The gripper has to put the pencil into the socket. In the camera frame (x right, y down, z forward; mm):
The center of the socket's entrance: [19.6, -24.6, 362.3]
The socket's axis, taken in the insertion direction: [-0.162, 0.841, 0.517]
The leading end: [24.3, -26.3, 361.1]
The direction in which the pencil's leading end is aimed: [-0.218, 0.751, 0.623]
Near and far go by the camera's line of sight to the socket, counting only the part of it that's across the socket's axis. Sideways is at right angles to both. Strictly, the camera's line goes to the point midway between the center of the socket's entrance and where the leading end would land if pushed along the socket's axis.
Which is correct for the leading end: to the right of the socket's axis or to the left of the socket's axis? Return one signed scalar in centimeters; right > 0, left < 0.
+0.43
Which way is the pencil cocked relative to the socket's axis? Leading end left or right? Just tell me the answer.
Left
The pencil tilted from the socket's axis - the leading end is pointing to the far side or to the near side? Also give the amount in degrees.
Far side, 7°
